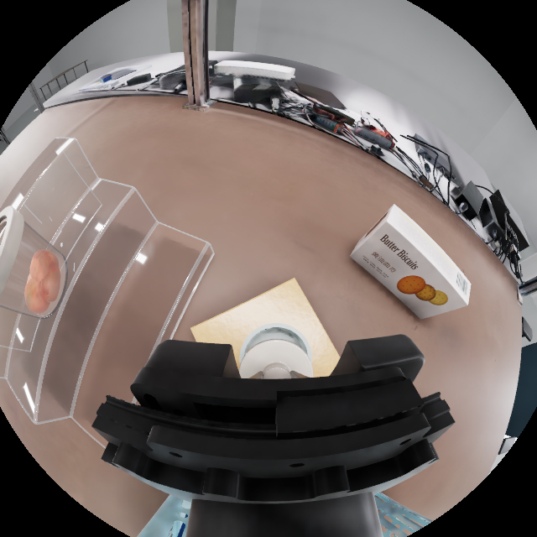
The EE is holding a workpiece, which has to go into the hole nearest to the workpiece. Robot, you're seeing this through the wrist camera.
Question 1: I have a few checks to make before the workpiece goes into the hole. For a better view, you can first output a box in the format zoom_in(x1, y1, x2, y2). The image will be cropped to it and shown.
zoom_in(190, 290, 360, 460)
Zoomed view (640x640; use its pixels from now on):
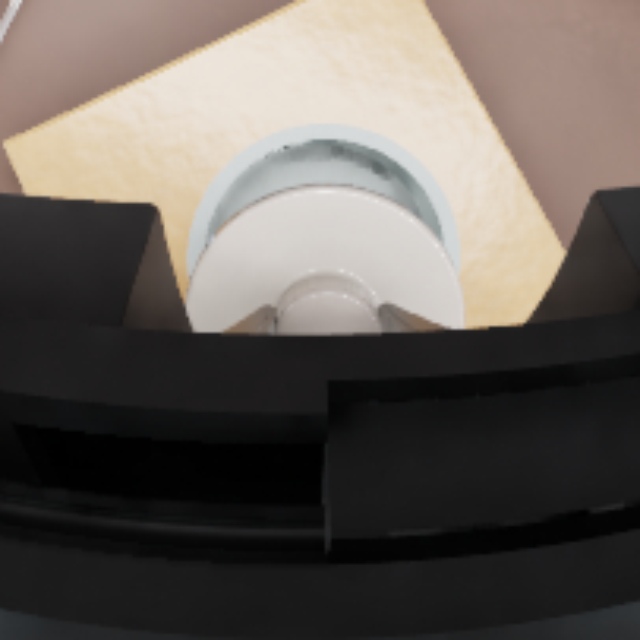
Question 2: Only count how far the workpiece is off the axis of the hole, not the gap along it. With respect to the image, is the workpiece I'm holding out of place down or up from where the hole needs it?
down
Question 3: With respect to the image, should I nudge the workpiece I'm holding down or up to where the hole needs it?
up
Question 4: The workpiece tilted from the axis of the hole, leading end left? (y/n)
no
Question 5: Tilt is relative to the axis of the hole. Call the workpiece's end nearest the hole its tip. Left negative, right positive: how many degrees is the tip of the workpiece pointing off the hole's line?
7°
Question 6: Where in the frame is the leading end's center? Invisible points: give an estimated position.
[324, 319]
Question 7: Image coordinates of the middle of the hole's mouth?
[327, 258]
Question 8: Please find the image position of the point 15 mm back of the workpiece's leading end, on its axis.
[326, 330]
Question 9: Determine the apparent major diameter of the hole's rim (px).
242 px
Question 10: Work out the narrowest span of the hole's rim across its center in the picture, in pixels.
235 px
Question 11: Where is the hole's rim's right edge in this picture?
[444, 254]
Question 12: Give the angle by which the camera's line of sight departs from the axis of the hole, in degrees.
9°
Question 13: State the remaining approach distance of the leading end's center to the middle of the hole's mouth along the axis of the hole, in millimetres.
Hard to tell when looking along the axis: about 30 to 52 mm. A side view would settle it.
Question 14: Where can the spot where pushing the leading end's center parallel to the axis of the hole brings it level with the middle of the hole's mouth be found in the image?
[305, 302]
